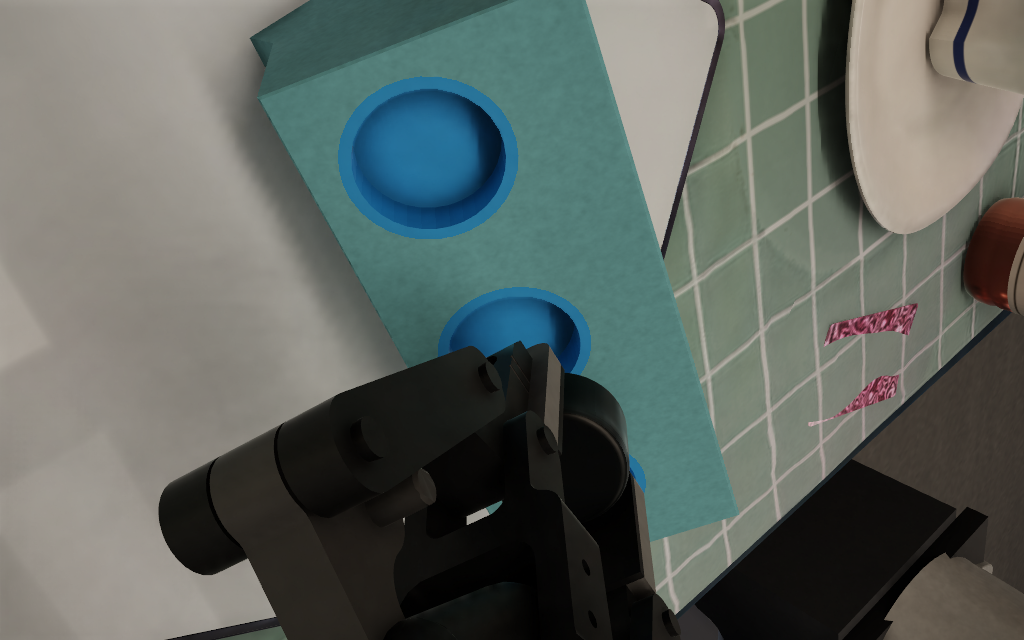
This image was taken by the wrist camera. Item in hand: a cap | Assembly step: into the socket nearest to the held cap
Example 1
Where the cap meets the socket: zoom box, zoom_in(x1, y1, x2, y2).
zoom_in(340, 280, 660, 600)
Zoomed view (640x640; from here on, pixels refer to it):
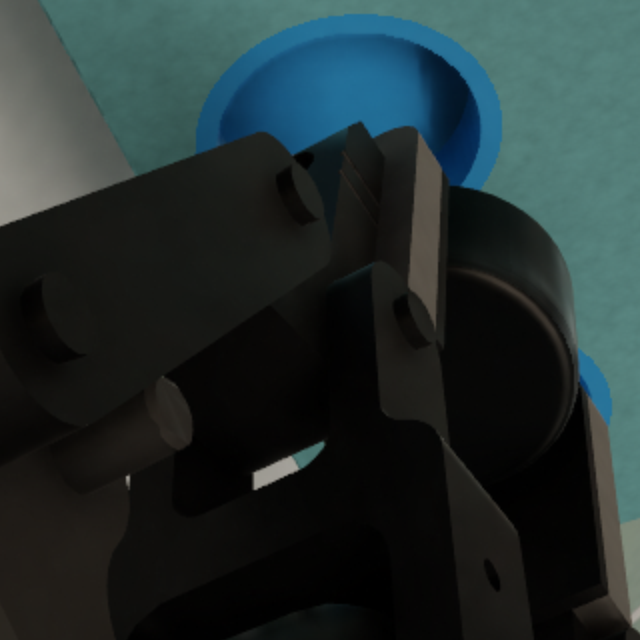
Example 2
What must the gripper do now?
Tilt the cap's rear end 7° right and 12° away from the camera, pivoting on its leading end. Move the cap 6.9 mm left. Then slide it straight in.
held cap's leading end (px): [437, 301]
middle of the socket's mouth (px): [349, 141]
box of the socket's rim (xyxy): [217, 32, 480, 241]
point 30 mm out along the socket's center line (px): [376, 304]
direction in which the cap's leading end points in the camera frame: [0.05, -0.43, 0.90]
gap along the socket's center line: 30.8 mm
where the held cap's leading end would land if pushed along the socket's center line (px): [403, 134]
